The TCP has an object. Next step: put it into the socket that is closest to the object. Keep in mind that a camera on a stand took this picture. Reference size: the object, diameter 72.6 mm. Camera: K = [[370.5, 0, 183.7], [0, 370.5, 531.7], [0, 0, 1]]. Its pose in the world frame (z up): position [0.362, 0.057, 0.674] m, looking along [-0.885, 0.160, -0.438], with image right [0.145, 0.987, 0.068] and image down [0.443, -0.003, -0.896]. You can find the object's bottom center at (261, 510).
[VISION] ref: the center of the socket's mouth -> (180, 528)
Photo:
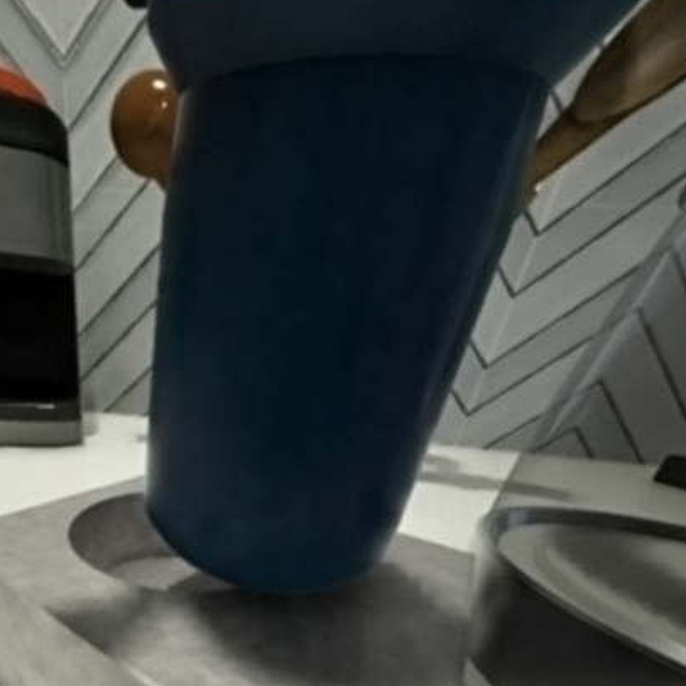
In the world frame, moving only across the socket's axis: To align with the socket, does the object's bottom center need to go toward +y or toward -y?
-y
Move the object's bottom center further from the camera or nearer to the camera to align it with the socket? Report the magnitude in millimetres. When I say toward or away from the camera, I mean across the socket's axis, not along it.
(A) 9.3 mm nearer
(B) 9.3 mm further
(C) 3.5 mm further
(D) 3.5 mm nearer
C
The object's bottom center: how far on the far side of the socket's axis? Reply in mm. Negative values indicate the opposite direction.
-3.5
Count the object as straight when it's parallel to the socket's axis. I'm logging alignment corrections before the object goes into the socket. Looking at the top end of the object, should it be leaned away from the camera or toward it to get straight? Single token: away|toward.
away
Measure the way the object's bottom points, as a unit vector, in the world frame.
[-0.25, 0.07, -0.97]
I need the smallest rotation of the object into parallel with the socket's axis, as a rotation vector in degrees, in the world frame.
[-4, -14, 0]
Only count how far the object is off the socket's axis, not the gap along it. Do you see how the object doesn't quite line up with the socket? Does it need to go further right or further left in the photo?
It needs to go further left.
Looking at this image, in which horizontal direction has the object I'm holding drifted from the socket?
To the right.
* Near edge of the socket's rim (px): (160, 589)
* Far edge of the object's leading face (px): (260, 456)
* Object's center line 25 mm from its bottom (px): (277, 435)
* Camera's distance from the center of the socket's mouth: 12.5 cm
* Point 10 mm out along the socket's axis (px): (182, 500)
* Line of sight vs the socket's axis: 65°
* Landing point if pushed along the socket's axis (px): (255, 542)
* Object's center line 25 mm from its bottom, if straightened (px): (275, 427)
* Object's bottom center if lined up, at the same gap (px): (183, 497)
